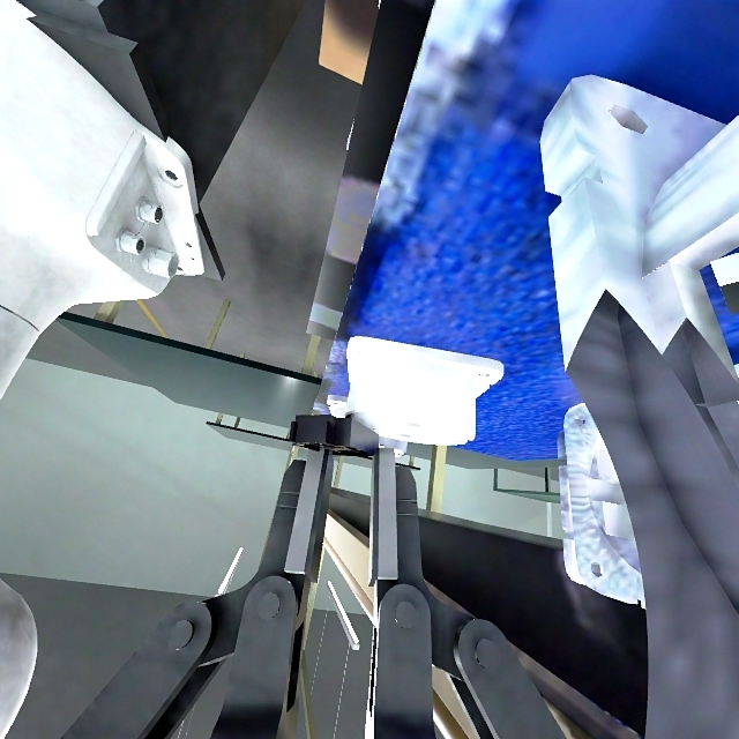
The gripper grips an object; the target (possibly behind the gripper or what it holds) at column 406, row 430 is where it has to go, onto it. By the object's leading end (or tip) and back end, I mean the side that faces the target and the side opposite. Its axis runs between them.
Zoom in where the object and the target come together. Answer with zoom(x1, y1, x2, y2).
zoom(60, 190, 490, 620)
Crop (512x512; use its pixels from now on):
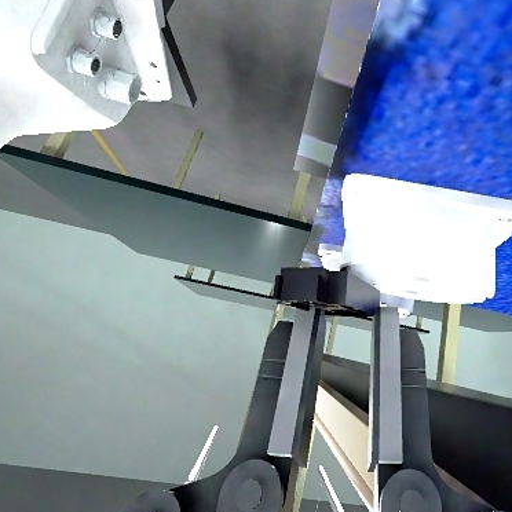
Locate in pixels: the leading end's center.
[332, 281]
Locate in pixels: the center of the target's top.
[413, 286]
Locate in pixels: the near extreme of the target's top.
[425, 268]
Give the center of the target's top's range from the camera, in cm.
10.2 cm
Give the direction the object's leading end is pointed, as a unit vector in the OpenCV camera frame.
[0.05, -0.94, 0.35]
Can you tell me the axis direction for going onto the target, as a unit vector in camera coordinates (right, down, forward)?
[0.18, -0.91, 0.36]
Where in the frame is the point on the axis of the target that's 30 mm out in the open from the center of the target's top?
[396, 409]
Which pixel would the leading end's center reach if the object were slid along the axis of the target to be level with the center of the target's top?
[335, 269]
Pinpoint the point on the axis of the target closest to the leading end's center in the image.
[411, 297]
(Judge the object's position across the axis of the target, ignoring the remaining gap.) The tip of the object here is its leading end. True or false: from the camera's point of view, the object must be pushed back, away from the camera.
True
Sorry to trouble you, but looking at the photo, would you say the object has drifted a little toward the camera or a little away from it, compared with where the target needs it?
toward
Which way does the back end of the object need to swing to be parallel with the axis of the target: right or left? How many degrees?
left, 7 deg
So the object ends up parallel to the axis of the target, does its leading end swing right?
yes
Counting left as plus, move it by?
-21.2 mm
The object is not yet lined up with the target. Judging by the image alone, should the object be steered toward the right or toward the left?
Toward the right
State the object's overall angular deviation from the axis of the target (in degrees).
7 deg
